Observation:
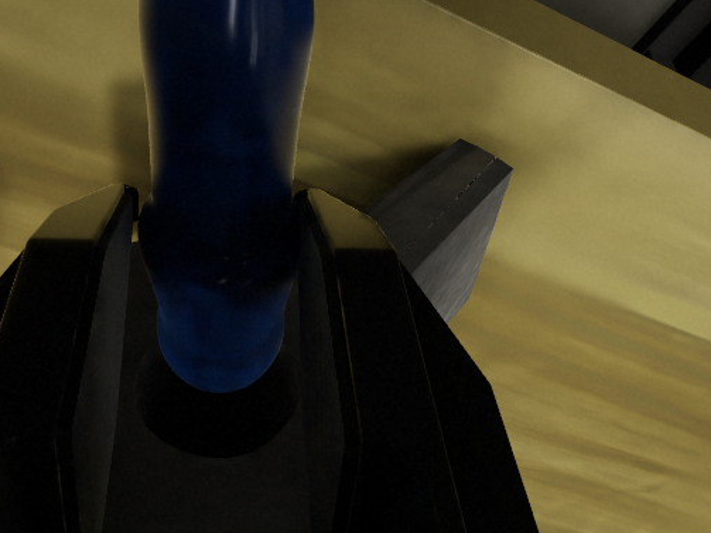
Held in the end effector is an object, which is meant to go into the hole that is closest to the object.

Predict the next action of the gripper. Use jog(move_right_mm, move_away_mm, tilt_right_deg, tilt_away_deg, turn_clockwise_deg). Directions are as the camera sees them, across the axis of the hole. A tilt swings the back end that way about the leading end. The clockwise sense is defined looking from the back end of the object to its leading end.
jog(-0.3, 3.4, 0, -1, 0)
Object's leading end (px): (220, 355)
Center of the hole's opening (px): (217, 382)
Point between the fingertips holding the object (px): (224, 183)
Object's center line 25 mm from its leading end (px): (222, 242)
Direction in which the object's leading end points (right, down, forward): [-0.08, 0.71, 0.70]
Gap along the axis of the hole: 12.6 mm
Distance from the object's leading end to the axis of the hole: 3.4 mm
